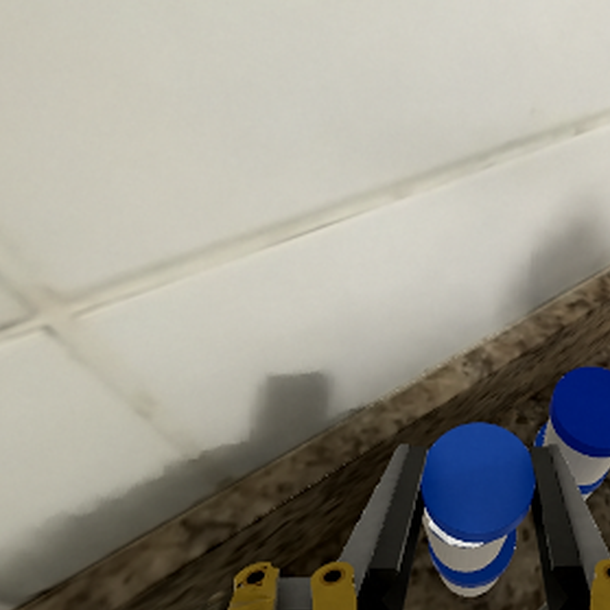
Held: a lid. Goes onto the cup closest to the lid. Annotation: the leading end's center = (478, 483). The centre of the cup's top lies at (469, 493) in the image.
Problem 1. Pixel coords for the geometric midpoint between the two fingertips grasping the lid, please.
(479, 466)
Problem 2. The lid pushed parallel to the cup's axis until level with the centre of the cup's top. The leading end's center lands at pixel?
(477, 492)
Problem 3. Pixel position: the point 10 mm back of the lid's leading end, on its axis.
(478, 473)
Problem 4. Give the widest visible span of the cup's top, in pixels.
95 px
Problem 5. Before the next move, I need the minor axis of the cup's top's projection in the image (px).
91 px
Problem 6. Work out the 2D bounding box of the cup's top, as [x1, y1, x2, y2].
[422, 449, 514, 543]
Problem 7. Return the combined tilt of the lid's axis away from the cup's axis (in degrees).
4°
